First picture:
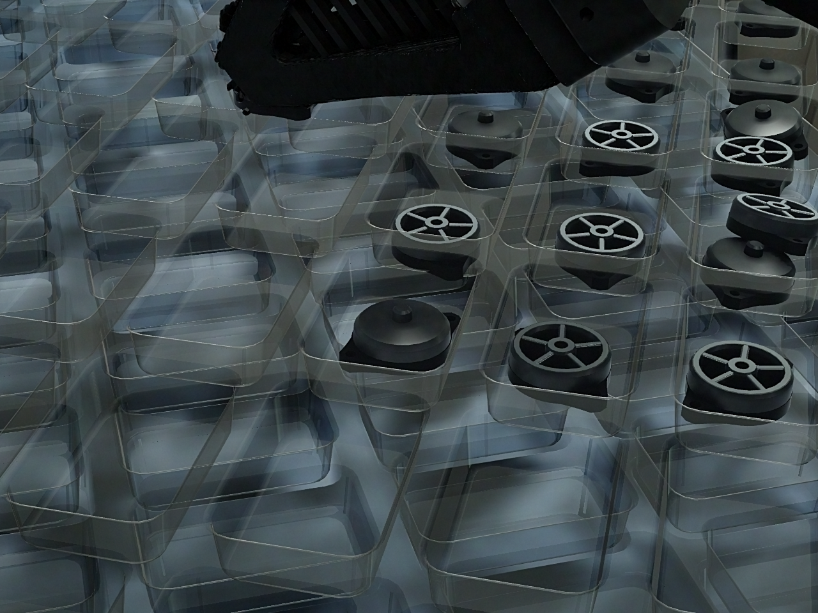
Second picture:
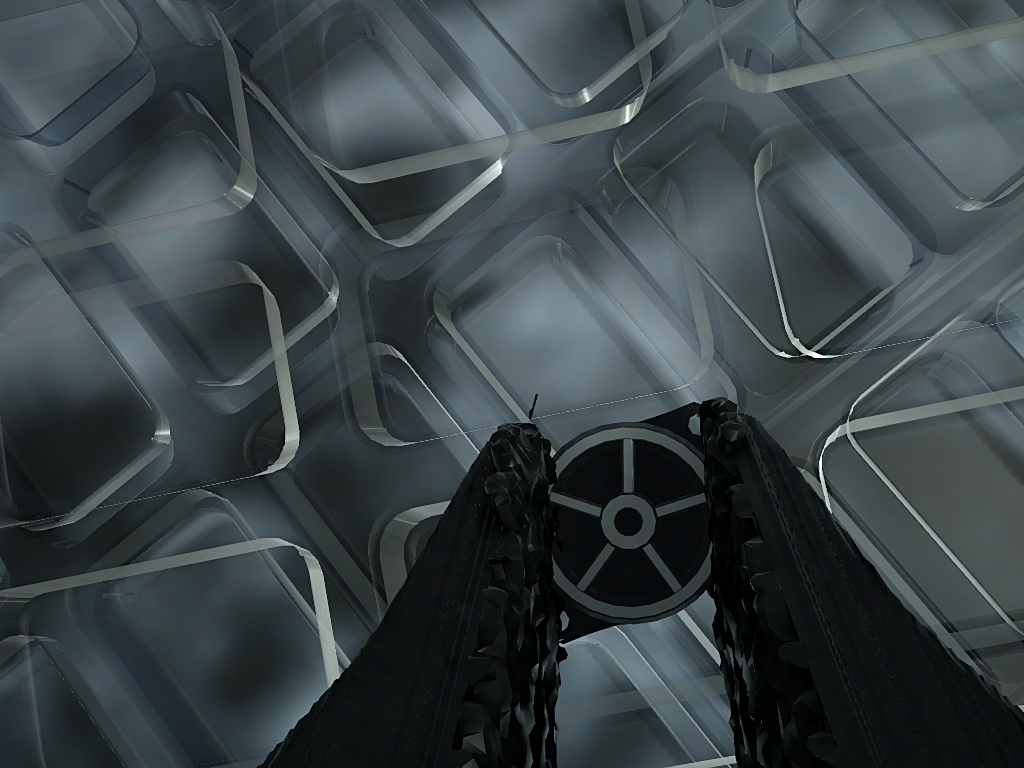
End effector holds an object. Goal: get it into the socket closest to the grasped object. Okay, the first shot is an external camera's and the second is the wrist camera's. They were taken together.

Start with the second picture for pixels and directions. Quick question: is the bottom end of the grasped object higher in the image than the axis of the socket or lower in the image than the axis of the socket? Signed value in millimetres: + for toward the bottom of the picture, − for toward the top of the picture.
-8.0
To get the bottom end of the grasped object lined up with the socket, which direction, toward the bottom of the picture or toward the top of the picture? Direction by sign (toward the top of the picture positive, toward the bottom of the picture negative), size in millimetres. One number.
-8.0
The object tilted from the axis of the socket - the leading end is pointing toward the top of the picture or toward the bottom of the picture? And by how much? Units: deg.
Down, 0.5°
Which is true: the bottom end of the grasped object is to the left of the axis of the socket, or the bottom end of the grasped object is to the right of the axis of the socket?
Right
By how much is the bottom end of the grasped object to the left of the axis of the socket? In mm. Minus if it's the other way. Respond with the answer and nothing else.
-6.3
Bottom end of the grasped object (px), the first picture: (277, 98)
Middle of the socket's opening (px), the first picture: (297, 171)
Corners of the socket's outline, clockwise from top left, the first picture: (268, 126), (378, 138), (331, 221), (208, 206)
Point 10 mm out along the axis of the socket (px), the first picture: (296, 129)
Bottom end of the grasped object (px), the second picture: (629, 522)
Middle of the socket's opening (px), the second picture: (574, 597)
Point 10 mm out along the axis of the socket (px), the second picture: (567, 603)
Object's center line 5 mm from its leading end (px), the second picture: (628, 521)
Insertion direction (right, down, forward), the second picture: [0.12, 0.12, 0.99]
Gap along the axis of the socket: 13.3 mm
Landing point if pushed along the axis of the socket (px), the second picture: (631, 522)
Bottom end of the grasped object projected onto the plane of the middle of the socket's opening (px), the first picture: (278, 153)
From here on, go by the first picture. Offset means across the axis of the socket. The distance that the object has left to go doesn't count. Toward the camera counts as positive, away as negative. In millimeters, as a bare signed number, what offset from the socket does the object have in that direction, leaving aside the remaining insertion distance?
-9.3
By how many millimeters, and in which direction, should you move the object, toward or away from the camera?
9.3 mm toward the camera
